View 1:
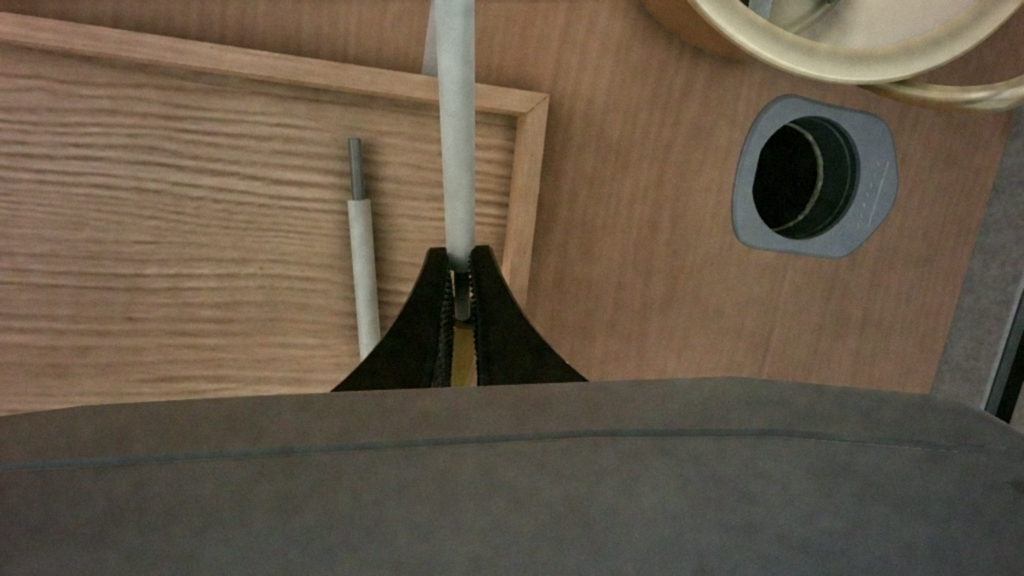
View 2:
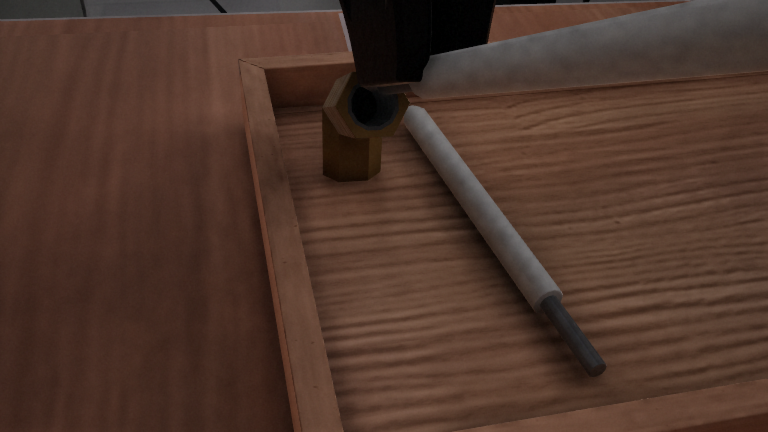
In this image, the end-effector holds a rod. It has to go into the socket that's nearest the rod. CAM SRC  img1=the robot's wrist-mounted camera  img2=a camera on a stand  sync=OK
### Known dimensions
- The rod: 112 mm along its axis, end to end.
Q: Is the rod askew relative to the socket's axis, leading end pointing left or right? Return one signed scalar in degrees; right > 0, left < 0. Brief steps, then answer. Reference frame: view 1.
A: Leading end at (462, 315)
50 mm back along its center line: (459, 183)
If it were straight, that would be at (501, 186)
The difference has a component of 40.7 px left
At about 3.9 px/mm, that's 40.7 / 3.9 = 10.4 mm
Its back end leans asin(10.4 / 50) = 12° that way, so its leading end points right
So: +12
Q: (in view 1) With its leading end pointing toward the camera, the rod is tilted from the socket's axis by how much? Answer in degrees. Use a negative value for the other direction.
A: -3
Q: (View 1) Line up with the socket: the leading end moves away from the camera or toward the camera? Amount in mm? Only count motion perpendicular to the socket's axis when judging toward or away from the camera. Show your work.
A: Leading end at (462, 315), socket at (468, 312)
Gap along the axis ≈ 2.8 mm
Pushed straight in, it lands at (460, 321)
Its miss has a component of 10.8 px toward the camera
Scale that way ≈ 2.22 px/mm
Offset = 10.8 / 2.22 = 4.9 mm
So: away, 4.9 mm
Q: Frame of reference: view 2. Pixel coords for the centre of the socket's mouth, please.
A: (373, 104)
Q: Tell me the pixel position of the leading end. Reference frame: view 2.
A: (385, 84)
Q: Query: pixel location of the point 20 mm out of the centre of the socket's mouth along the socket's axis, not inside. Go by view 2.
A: (386, 103)
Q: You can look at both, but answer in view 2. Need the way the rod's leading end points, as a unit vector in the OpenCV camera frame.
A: [-0.36, -0.11, 0.93]
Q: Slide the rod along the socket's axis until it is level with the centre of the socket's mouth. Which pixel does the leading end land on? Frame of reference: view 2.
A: (384, 84)
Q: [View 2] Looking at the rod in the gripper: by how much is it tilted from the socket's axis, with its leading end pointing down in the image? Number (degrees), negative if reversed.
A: +1
